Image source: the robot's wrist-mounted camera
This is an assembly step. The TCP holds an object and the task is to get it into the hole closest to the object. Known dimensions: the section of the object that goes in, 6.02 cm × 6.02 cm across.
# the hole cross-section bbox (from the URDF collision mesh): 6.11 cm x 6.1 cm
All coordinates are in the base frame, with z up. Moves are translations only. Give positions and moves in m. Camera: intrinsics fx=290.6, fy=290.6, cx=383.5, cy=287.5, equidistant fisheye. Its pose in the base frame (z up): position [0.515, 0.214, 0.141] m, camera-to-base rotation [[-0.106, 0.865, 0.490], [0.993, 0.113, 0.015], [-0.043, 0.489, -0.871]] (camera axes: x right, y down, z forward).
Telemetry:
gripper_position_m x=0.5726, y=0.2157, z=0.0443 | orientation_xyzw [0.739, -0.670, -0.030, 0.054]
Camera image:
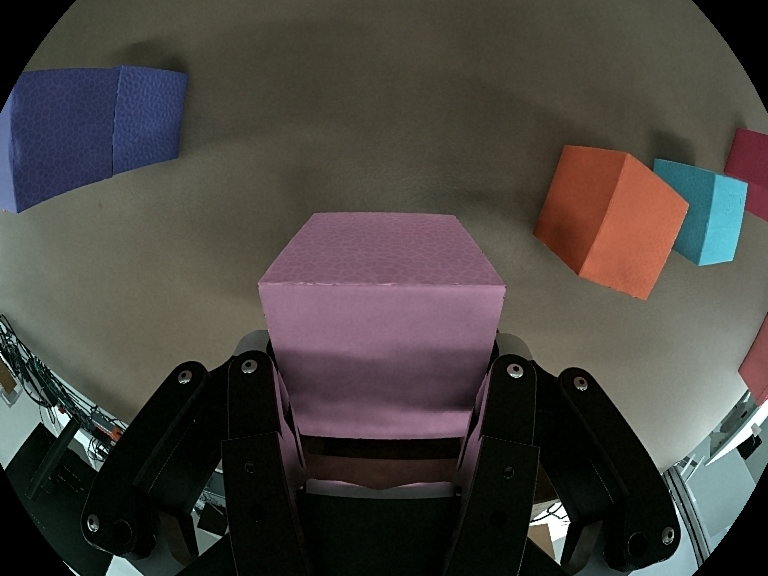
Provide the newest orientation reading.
[0.739, -0.670, -0.030, 0.054]

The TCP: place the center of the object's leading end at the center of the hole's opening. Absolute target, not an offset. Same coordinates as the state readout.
x=0.5746, y=0.2207, z=0.0502
